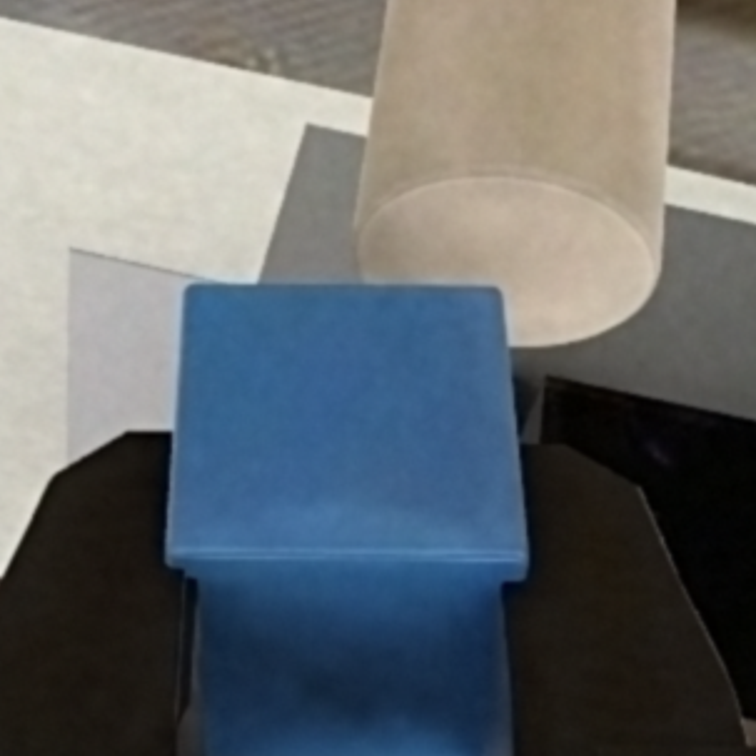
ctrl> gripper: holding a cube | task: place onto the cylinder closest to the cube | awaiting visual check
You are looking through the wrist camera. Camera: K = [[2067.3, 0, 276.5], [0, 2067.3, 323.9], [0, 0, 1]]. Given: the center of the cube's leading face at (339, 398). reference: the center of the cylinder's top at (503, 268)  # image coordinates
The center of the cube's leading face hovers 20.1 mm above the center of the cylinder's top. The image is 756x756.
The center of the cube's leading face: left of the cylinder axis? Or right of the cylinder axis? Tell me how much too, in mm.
14 mm left
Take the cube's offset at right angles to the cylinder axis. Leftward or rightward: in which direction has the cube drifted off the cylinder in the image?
Leftward
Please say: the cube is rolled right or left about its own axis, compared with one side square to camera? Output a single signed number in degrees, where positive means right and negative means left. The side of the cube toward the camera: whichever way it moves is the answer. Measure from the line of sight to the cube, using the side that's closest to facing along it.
2
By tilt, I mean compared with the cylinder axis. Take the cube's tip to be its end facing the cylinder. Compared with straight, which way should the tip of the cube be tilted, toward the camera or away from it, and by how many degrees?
Toward the camera, 14°
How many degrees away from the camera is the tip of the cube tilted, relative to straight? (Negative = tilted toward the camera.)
14°
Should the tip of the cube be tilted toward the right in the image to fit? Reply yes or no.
yes
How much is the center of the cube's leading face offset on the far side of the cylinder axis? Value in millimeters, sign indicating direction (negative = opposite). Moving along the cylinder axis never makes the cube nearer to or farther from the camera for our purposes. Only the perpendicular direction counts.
-6
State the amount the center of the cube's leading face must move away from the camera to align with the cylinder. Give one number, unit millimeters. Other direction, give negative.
6
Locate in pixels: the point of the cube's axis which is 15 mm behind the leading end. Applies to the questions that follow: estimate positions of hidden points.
(341, 526)
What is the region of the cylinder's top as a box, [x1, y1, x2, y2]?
[351, 174, 660, 351]
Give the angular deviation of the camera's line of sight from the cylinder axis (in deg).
55
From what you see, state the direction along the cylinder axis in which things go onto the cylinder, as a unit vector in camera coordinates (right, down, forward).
[0.14, -0.83, 0.53]
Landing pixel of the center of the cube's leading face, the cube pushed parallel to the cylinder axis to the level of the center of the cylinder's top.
(366, 215)
